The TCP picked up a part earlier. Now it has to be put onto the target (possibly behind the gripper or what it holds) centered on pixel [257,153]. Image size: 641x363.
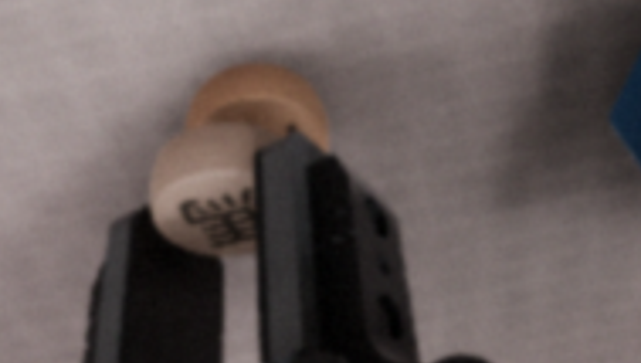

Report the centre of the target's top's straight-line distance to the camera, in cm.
15.2 cm

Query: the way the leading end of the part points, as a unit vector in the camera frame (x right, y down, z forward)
[-0.05, -0.79, 0.61]

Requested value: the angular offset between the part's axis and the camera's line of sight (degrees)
52 deg

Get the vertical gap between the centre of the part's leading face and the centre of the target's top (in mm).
4.2 mm

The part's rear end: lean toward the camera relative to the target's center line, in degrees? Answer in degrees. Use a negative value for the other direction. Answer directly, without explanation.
-11

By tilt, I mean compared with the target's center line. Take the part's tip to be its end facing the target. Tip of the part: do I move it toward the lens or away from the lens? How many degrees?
Away from the lens, 11°
